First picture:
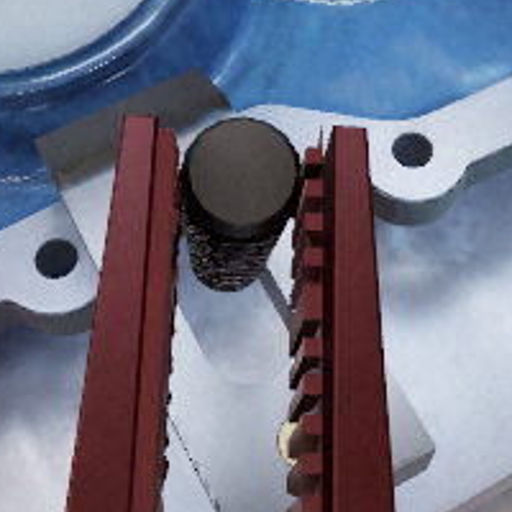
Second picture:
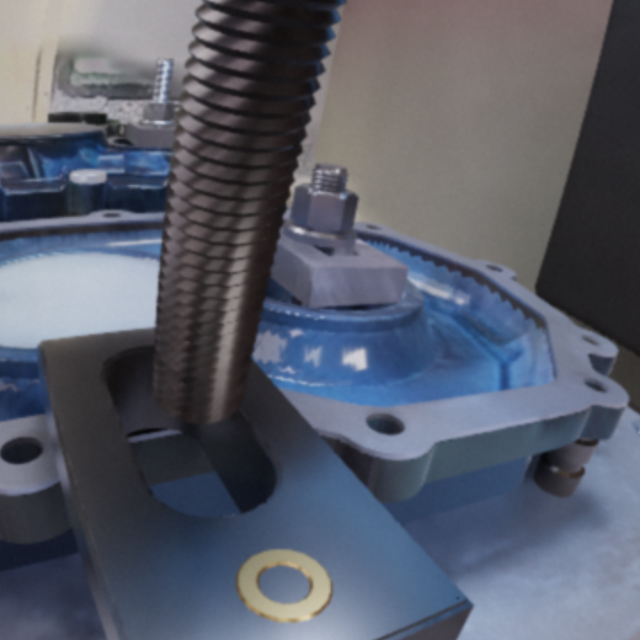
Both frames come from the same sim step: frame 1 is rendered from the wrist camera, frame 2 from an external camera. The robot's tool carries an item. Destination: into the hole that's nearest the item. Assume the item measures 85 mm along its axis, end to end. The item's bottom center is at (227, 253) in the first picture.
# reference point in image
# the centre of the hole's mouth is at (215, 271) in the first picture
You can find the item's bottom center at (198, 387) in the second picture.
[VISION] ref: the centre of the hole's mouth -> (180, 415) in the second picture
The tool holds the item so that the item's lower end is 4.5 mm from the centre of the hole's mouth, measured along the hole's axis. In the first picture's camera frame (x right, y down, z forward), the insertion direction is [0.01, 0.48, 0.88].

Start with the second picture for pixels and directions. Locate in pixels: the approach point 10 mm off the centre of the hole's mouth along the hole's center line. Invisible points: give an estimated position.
(182, 359)

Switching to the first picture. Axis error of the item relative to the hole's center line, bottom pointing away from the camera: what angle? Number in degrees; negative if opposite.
17

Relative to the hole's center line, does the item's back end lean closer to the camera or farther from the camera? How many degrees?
17 deg closer

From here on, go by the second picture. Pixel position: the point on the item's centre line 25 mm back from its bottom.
(216, 256)

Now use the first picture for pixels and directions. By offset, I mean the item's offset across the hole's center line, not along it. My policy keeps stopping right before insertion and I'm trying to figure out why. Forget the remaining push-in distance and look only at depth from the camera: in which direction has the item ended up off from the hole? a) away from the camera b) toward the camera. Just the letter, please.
a

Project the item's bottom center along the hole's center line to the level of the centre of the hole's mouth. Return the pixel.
(228, 263)

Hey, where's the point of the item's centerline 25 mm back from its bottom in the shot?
(230, 237)

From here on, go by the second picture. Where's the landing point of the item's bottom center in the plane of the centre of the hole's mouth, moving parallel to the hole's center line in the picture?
(197, 411)

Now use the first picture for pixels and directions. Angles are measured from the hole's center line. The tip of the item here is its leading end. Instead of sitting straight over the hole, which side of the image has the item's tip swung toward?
Left

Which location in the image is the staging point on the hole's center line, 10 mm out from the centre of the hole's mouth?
(211, 250)
